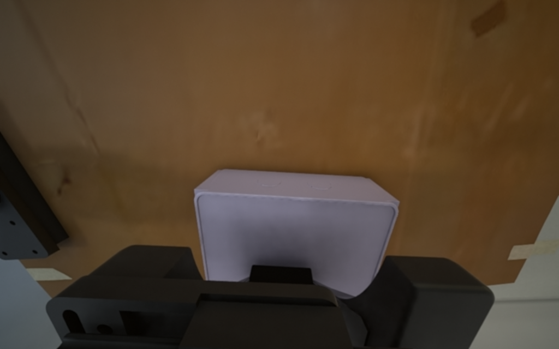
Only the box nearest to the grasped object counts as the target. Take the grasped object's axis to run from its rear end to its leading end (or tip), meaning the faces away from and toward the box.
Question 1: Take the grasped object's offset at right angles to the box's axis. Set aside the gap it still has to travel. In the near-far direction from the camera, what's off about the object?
It's too far from the camera.
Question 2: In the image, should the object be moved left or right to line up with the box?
Right
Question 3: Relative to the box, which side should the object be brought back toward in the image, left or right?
Right
